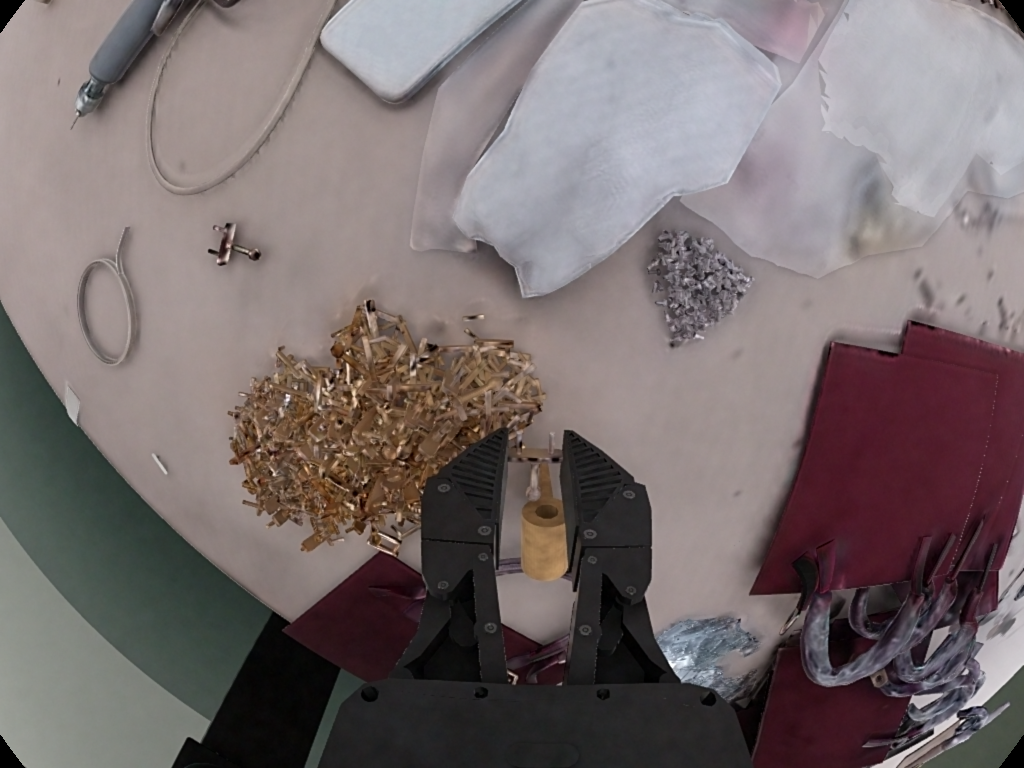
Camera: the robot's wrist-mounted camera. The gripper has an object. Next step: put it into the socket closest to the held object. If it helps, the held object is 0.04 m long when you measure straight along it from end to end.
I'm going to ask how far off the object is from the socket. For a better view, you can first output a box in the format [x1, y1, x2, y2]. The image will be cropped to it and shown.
[460, 450, 560, 550]
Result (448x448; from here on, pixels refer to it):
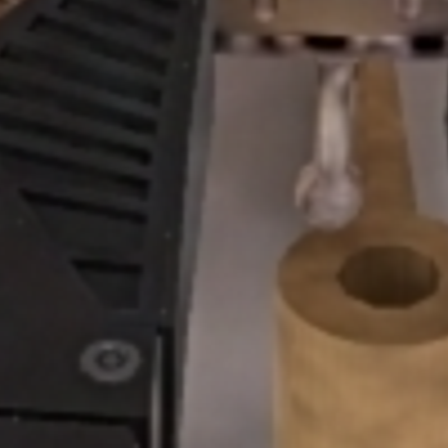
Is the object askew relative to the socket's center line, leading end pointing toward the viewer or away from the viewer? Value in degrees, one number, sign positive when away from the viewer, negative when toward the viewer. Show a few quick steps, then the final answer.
If it were straight, the object would be seen about 54° from end-on
It's seen about 49° from end-on
Its rear end leans 54 - 49 = 5° toward the viewer, so its leading end points away from the viewer
=> 5
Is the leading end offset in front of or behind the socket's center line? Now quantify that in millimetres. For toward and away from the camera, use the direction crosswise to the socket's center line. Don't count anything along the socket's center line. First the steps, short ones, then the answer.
Leading end at [329, 218], socket at [389, 276]
Gap along the axis ≈ 2.2 mm
Pushed straight in, it lands at [329, 234]
Its miss has a component of 40.4 px away from the viewer
Scale that way ≈ 5.29 px/mm
Offset = 40.4 / 5.29 = 7.6 mm
=> behind, 7.6 mm
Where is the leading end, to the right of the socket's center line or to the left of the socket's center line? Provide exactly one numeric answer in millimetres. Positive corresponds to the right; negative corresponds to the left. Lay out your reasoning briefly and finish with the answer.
Leading end at [329, 218], socket at [389, 276]
Gap along the axis ≈ 2.2 mm
Pushed straight in, it lands at [329, 234]
Its miss has a component of 61.5 px to the left
Scale that way ≈ 8.93 px/mm
Offset = 61.5 / 8.93 = 6.9 mm
=> -6.9
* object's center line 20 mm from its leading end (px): [334, 78]
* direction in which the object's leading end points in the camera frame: [0.00, 0.90, 0.43]
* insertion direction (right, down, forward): [0.01, 0.94, 0.35]
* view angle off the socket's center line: 53°
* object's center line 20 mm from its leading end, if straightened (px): [331, 69]
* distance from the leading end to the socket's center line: 10.3 mm
